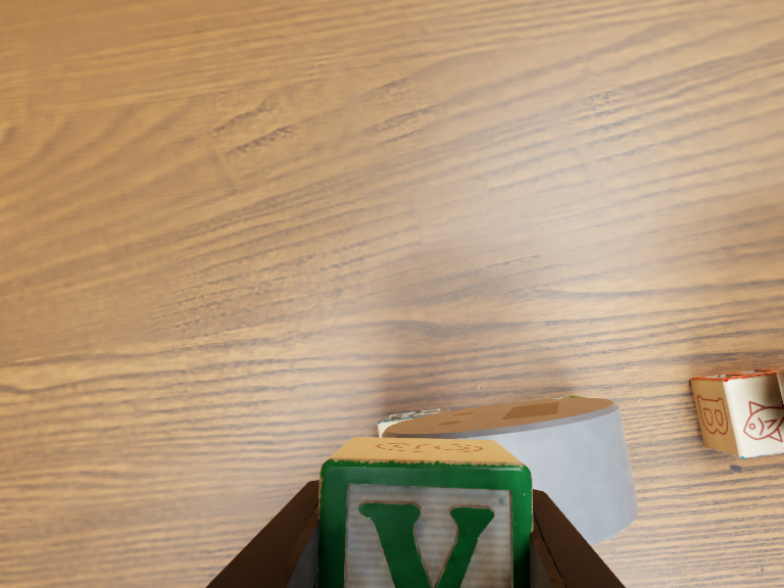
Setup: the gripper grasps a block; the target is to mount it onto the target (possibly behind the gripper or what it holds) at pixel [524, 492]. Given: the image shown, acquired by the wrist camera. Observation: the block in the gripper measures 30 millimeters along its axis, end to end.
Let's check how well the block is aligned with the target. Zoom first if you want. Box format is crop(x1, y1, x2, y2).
crop(304, 108, 784, 588)
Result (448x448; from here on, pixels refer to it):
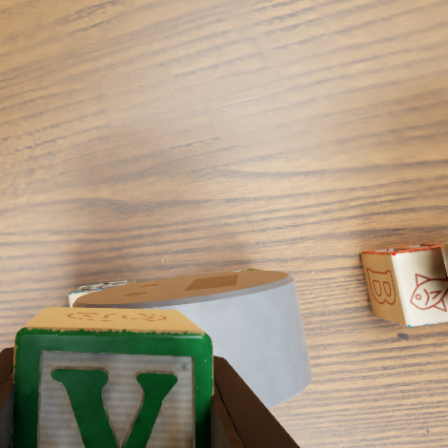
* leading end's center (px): (111, 383)
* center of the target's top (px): (205, 358)
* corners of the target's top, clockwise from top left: (164, 303), (226, 294), (247, 415), (183, 423)
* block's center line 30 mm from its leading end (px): (112, 435)

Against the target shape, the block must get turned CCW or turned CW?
CCW

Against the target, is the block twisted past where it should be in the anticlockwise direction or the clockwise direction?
clockwise

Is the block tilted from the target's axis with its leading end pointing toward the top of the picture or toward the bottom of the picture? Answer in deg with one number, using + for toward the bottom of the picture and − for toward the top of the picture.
1

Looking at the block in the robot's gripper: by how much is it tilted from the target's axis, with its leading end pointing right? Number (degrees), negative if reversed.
-1

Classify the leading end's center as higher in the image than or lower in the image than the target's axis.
higher
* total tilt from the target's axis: 1°
